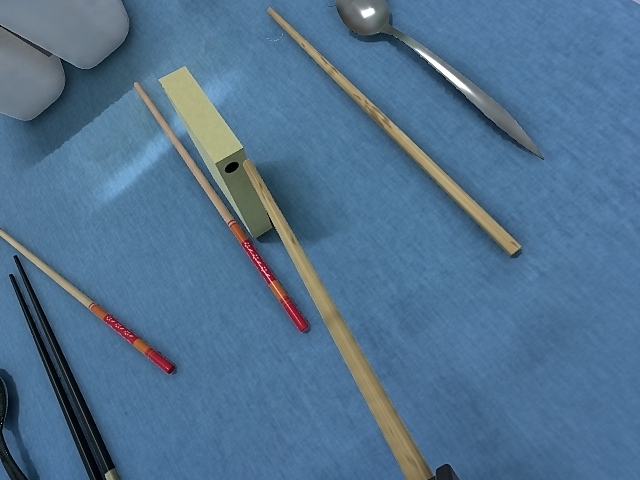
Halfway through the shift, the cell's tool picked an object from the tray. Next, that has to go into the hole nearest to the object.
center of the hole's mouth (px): [231, 167]
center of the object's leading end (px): [246, 162]
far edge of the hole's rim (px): [234, 170]
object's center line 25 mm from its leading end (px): [271, 206]
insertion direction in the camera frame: [-0.56, -0.77, 0.31]
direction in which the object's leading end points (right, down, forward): [-0.46, -0.77, 0.44]
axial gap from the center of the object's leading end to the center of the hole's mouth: 7.8 mm
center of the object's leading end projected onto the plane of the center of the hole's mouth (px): [237, 149]
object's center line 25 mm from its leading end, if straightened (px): [278, 207]
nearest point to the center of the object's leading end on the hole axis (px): [240, 180]
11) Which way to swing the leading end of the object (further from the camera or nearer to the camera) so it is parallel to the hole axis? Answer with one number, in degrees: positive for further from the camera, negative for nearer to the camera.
-8
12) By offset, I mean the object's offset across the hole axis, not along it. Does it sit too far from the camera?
No.
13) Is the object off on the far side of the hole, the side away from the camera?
No
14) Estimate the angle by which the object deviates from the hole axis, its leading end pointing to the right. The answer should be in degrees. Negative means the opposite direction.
5
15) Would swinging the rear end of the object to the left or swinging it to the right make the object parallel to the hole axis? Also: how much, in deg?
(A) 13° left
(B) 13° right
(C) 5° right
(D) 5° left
C
